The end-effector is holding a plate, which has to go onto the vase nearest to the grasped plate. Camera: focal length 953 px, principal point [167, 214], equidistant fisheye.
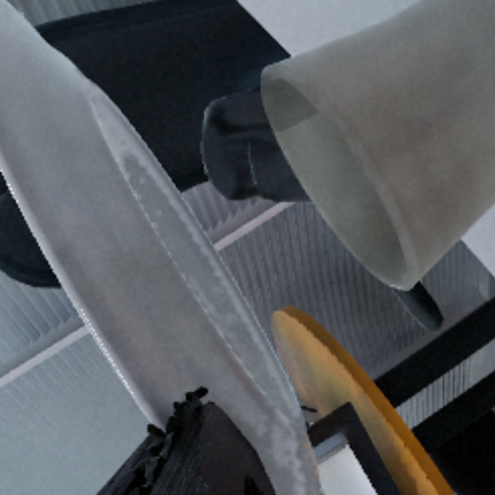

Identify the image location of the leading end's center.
[198, 254]
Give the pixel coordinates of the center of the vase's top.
[332, 181]
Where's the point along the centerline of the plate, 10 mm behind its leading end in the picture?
[160, 278]
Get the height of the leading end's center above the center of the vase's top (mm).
34
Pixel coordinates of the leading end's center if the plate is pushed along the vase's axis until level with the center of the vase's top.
[325, 172]
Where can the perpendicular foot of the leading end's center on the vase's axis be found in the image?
[205, 264]
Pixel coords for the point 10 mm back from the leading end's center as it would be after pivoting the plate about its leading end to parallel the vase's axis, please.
[160, 279]
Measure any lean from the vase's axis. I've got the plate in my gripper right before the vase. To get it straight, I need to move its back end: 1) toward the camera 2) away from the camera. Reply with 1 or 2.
1
